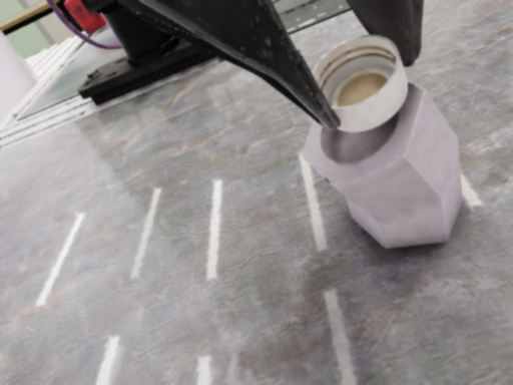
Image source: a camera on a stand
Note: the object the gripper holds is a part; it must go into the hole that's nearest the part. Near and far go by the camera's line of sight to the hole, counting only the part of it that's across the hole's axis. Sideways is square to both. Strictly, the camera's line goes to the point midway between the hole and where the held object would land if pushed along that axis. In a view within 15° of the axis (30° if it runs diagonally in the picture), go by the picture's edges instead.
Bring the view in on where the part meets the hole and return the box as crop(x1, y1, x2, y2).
crop(290, 0, 480, 190)
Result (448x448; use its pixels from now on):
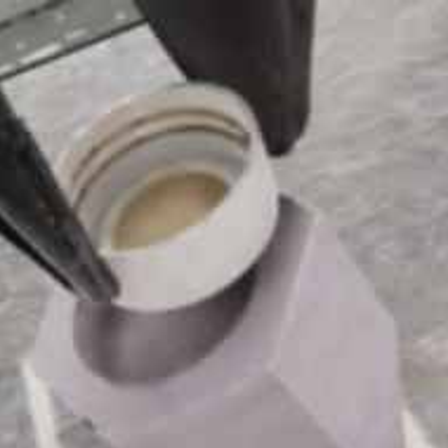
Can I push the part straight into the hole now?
No. Tilt the part's rear end 9° left and 5° away from the camera, pivoting on its leading end. Shift the part 8 mm left and 3 mm toward the camera. Then slide it straight in.
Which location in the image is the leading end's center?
(176, 230)
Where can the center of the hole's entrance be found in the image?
(158, 294)
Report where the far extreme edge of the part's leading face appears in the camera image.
(130, 179)
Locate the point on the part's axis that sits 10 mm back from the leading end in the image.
(155, 186)
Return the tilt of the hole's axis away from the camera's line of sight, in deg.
45°
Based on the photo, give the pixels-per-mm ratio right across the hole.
6.9
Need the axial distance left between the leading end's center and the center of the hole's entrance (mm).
4 mm
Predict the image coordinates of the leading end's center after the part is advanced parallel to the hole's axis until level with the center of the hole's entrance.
(190, 247)
